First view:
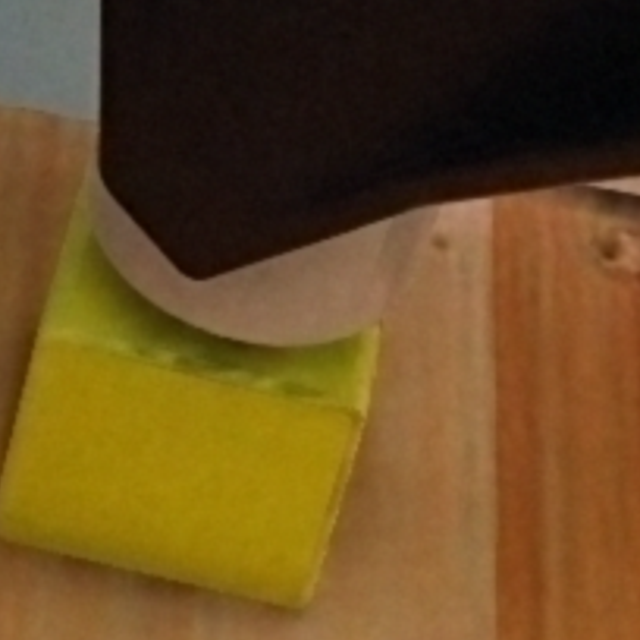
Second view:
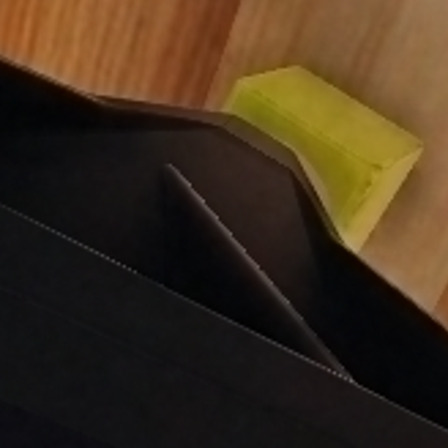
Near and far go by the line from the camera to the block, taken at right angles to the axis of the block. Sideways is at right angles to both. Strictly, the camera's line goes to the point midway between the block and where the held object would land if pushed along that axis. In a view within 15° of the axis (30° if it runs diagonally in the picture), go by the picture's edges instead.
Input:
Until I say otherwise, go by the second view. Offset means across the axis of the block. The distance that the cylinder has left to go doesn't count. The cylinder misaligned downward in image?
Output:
Yes
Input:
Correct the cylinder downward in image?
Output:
No
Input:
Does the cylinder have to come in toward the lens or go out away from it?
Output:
in
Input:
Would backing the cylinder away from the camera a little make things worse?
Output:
Yes
